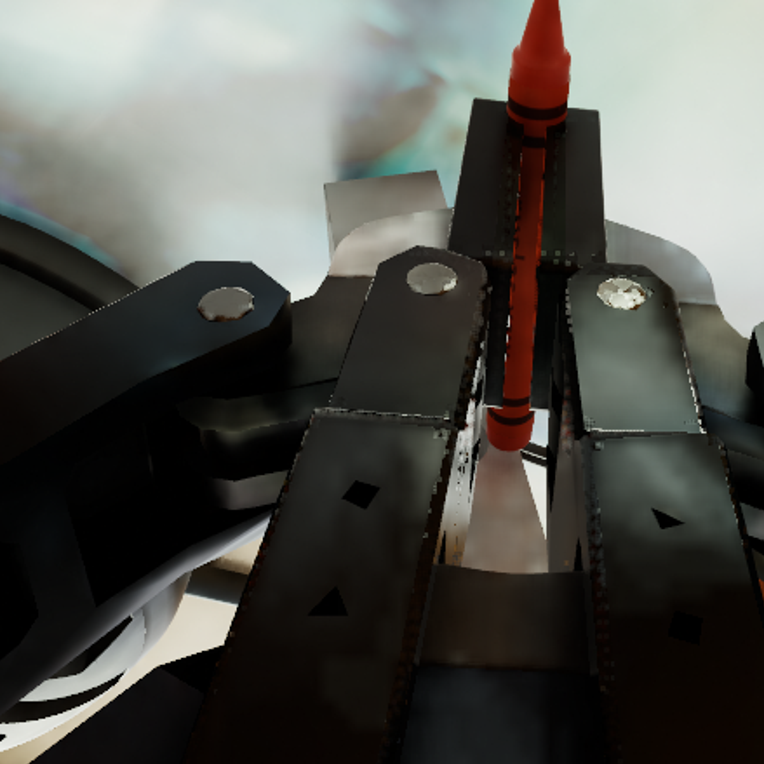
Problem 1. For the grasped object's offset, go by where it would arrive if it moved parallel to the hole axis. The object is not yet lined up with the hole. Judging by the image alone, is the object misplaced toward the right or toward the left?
Toward the right

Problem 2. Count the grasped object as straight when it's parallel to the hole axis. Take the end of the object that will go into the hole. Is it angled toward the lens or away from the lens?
Toward the lens
